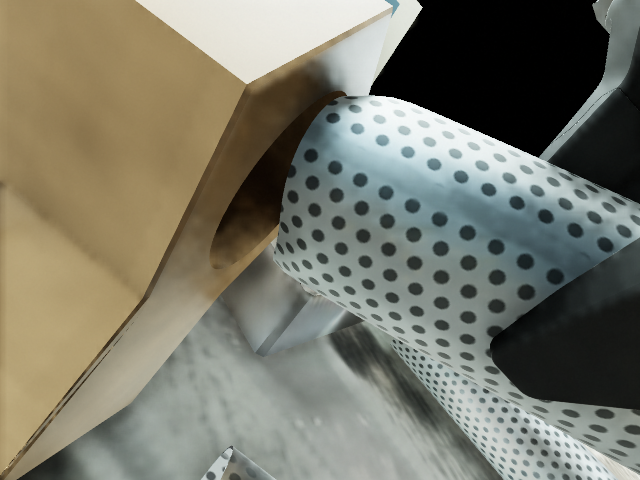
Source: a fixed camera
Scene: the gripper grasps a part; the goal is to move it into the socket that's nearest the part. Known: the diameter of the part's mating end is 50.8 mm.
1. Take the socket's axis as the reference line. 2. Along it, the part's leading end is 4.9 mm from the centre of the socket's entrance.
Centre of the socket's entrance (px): [284, 186]
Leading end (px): [315, 178]
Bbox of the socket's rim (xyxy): [209, 91, 347, 269]
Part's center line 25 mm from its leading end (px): [403, 223]
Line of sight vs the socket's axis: 76°
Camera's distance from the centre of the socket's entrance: 8.8 cm
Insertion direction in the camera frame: [-0.79, -0.61, 0.06]
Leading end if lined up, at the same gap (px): [299, 198]
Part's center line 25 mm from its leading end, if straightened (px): [393, 238]
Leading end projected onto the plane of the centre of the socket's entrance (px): [300, 167]
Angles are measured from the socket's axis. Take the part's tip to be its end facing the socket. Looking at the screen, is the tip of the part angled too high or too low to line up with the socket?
Too low
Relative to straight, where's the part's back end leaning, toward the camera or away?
It's leaning toward the camera.
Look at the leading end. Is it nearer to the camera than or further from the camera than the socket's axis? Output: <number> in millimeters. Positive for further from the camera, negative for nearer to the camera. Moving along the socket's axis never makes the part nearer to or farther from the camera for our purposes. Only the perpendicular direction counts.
1.4
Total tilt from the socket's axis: 11°
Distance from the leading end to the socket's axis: 6.7 mm
